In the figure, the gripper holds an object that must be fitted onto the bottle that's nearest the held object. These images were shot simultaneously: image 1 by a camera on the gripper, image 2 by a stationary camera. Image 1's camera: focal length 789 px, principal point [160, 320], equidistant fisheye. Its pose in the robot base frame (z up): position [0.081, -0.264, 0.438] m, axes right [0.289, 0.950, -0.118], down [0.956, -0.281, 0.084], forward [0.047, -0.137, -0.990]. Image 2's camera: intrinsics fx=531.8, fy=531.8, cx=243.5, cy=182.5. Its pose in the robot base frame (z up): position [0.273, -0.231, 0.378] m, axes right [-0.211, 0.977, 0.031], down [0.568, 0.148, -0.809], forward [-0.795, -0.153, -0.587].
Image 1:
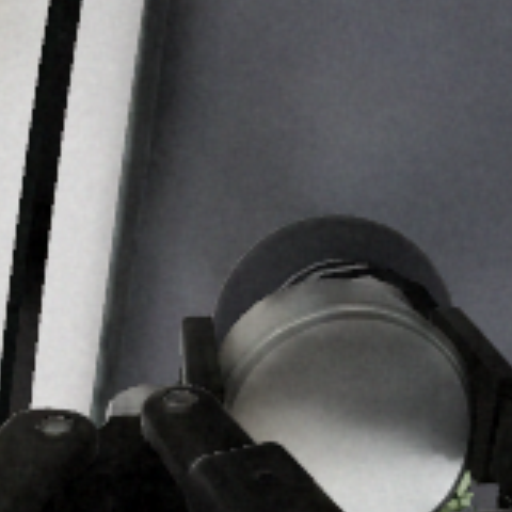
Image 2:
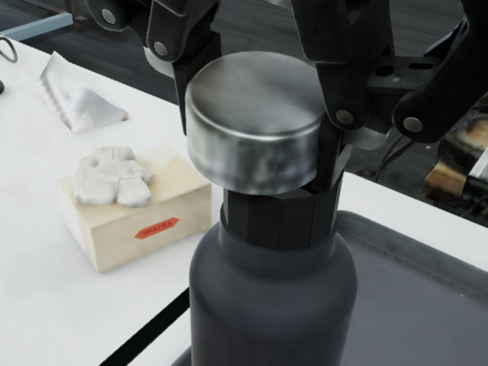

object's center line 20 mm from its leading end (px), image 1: [345, 432]
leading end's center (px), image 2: [257, 144]
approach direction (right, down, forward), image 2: [-0.03, 0.81, 0.59]
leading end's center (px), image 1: [327, 398]
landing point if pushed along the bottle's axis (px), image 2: [256, 165]
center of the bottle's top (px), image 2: [283, 165]
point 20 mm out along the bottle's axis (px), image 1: [377, 382]
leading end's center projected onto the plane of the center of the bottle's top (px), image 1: [323, 390]

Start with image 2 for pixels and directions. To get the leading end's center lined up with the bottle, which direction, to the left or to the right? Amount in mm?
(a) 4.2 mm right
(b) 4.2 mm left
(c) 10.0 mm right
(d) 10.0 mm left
c

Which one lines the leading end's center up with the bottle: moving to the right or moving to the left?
right

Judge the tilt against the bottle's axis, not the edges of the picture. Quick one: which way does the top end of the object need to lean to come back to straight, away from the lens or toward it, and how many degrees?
Away from the lens, 9°

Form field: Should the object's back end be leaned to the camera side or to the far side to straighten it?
The back end should be leaned 9° to the far side.
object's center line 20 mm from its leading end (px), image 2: [260, 99]
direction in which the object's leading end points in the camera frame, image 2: [-0.04, 0.70, 0.71]
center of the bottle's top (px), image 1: [363, 367]

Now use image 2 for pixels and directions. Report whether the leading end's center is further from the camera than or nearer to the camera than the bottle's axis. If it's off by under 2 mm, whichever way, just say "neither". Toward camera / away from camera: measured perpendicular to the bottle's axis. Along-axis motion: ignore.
neither
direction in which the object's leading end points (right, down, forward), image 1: [0.03, -0.22, 0.97]
